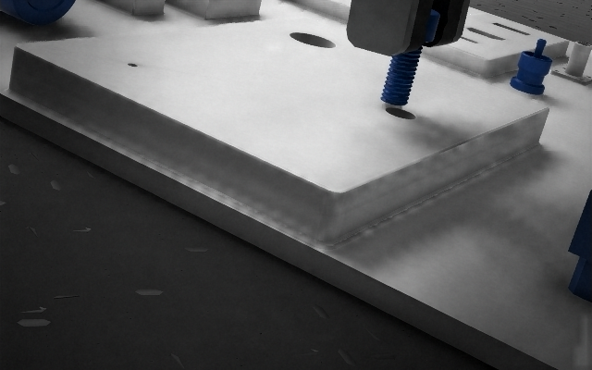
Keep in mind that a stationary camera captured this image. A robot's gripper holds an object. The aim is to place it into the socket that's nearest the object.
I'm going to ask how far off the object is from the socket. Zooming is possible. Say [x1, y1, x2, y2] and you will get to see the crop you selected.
[330, 40, 430, 140]
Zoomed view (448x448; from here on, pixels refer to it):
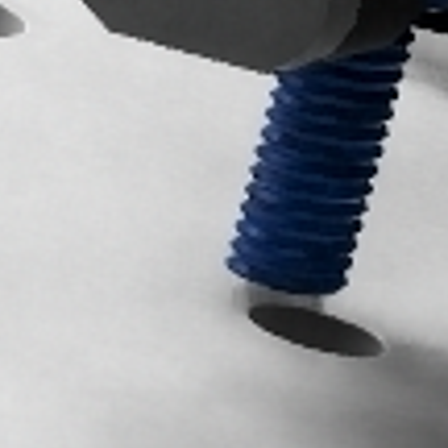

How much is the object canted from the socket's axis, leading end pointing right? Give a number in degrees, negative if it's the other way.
0.6

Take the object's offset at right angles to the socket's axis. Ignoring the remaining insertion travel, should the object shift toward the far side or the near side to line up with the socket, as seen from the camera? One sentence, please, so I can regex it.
It should shift toward the near side.

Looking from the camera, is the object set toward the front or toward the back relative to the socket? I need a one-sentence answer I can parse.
It is set toward the back.
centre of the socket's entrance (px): (316, 329)
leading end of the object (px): (284, 277)
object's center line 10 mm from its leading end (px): (323, 133)
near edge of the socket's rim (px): (311, 347)
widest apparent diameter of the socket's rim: 137 px
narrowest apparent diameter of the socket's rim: 37 px
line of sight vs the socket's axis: 74.6 deg
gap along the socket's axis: 2 mm
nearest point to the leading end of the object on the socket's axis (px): (324, 303)
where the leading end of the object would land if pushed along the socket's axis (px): (277, 303)
